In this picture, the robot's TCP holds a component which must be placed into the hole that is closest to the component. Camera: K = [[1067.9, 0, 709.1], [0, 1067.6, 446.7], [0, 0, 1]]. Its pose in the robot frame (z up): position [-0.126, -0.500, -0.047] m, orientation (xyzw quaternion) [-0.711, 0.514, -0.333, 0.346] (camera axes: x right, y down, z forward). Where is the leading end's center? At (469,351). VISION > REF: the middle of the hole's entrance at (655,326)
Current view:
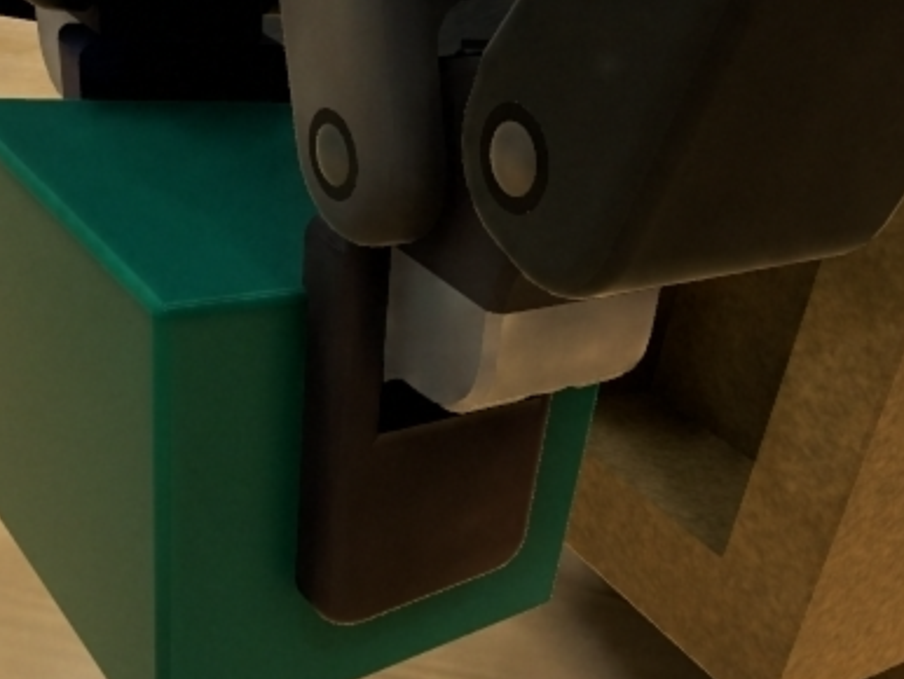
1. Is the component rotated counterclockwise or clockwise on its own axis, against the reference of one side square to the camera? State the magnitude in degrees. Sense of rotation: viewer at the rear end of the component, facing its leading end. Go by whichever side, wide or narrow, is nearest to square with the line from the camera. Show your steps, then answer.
Across its leading end, its midline runs from (445,505) to (497,168)
Square to the camera, that would run from (507,535) to (429,159)
So it's rolled about 33° clockwise
=> 33° clockwise
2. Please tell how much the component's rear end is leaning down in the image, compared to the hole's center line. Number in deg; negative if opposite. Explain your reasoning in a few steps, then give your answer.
Leading end at (469,351)
30 mm back along its center line: (214,397)
If it were straight, that would be at (207,366)
The difference has a component of 30.8 px down in the image
At about 10.21 px/mm, that's 30.8 / 10.21 = 3.0 mm
Its rear end leans asin(3.0 / 30) = 6° that way, so its leading end points up in the image
=> 6
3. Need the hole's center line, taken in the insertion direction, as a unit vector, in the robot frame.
[0.81, -0.54, -0.20]
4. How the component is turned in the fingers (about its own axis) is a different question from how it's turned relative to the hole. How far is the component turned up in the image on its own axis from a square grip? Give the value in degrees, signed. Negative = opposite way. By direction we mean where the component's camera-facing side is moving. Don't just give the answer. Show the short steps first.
Across its leading end, its midline runs from (445,505) to (497,168)
Square in the fingers, that would run from (446,506) to (496,167)
So it's rolled about 1° down in the image
=> -1
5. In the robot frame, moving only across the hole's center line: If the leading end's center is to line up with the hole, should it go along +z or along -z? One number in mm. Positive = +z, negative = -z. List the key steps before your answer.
Move down in the image ≈ -2.0 mm, along [-0.39, -0.26, -0.88]
Move farther from the camera ≈ -0.7 mm, along [0.42, 0.80, -0.43]
z: -2.0 × -0.88 + -0.7 × -0.43 = 2.1 mm
=> 2.1
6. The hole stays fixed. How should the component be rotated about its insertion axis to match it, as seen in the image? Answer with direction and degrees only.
counterclockwise 3 degrees
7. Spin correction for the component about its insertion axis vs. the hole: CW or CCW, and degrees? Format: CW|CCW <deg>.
CCW 3
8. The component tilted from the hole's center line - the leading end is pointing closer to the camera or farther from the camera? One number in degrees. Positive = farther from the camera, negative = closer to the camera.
1
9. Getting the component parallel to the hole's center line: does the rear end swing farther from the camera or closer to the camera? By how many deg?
1° farther
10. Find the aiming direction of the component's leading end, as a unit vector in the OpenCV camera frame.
[0.68, -0.21, 0.71]
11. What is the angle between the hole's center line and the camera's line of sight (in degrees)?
47
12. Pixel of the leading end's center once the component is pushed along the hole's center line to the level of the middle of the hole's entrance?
(652,340)
